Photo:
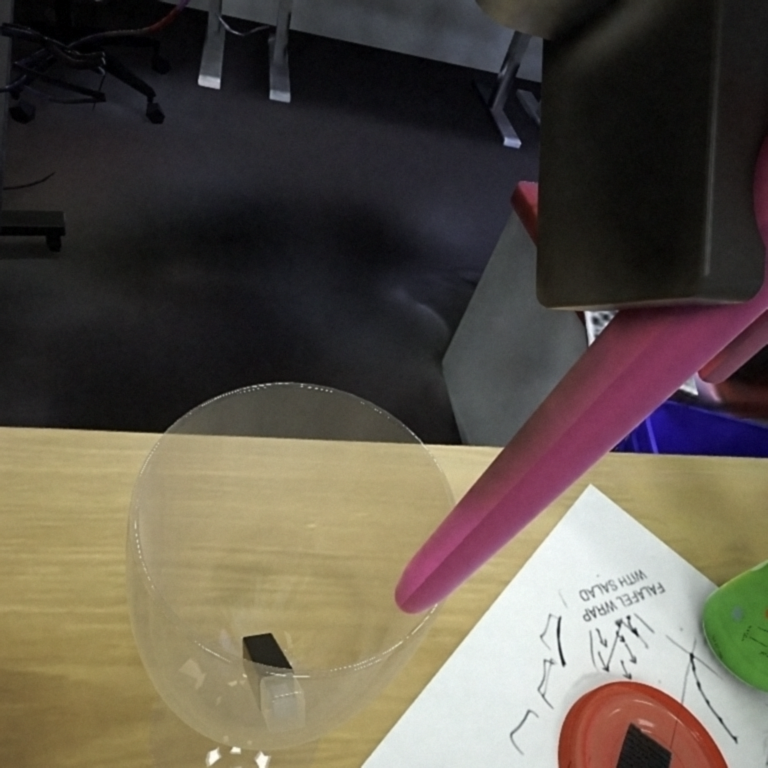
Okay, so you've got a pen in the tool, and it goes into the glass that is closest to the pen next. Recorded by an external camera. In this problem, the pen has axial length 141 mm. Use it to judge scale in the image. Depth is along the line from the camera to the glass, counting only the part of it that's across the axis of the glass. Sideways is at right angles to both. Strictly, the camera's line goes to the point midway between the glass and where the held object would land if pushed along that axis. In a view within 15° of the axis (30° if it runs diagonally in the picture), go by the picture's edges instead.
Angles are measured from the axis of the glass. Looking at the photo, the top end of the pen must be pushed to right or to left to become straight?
left
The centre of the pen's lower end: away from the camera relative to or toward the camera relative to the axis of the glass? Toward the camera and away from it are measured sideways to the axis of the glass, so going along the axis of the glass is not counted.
Toward
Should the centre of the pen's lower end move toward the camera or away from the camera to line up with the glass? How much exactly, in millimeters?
Away, 13.6 mm
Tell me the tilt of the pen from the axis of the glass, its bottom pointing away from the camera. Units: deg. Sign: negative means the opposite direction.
4.2
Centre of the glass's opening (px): (306, 504)
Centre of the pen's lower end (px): (403, 606)
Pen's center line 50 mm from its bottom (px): (500, 505)
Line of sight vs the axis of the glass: 31.9°
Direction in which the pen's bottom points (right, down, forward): [-0.27, 0.59, 0.76]
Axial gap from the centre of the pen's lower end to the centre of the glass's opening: 2.7 mm
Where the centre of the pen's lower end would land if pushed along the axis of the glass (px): (399, 611)
